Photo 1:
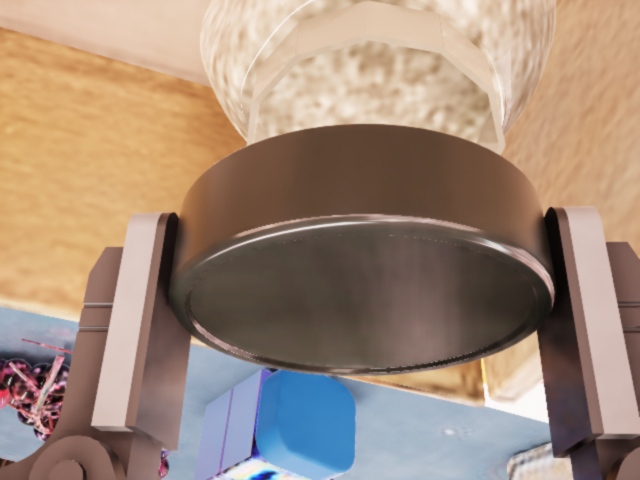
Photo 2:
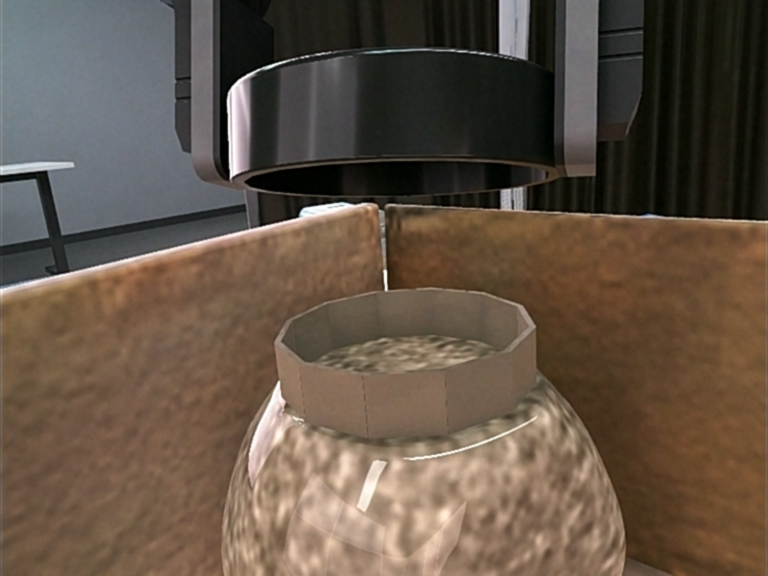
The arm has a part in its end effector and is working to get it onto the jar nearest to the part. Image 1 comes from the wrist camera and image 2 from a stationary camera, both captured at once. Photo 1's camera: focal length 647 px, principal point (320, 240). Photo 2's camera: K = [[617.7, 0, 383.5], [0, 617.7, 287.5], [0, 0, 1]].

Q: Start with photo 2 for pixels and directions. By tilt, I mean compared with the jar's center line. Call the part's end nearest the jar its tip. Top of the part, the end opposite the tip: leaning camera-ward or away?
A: Away

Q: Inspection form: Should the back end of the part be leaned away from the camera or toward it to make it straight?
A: The back end should be leaned 13° toward the camera.

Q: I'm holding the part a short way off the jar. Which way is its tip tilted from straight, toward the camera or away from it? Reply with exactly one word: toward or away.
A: toward

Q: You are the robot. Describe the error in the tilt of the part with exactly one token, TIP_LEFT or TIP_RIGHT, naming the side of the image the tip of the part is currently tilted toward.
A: TIP_LEFT

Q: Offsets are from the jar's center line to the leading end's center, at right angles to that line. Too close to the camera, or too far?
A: Too close.

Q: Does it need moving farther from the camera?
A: Yes.
